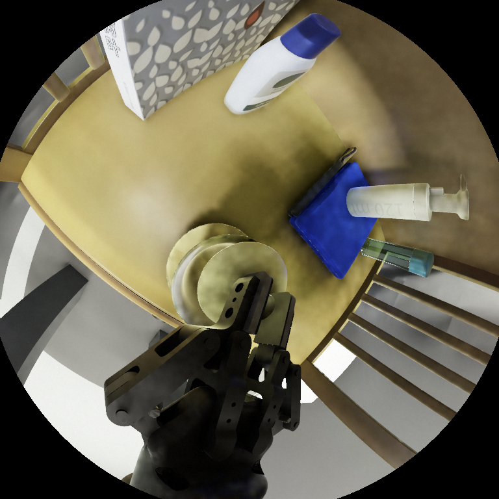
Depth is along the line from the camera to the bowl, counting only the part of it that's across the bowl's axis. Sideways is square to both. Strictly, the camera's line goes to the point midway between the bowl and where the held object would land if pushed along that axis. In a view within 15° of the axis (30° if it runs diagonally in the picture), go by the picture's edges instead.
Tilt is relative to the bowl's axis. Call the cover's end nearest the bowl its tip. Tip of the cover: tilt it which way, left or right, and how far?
2° to the left
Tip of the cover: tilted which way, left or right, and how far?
2° to the right
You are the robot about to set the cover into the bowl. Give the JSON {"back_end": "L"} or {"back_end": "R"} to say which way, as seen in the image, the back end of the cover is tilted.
{"back_end": "L"}
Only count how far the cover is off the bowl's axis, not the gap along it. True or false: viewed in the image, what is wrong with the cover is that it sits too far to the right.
True
